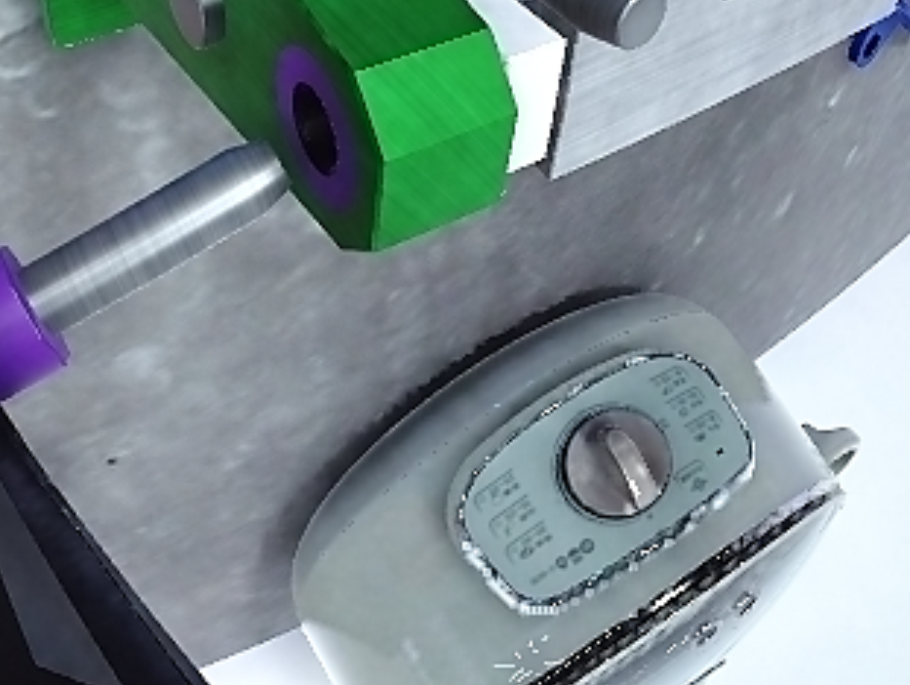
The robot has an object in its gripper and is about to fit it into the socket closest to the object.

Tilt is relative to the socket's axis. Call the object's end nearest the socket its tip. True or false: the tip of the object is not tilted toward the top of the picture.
False
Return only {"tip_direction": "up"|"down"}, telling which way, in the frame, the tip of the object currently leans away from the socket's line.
{"tip_direction": "up"}
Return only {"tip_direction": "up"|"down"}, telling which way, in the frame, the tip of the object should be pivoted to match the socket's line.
{"tip_direction": "down"}
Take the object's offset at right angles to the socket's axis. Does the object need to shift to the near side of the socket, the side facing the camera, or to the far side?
near
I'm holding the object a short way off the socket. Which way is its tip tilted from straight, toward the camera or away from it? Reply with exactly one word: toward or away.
toward
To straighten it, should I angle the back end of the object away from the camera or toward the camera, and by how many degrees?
Toward the camera, 8.1 degrees
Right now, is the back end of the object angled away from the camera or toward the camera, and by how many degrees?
Away from the camera, 8.1 degrees
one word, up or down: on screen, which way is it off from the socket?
down
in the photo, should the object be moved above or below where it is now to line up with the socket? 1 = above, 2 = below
1
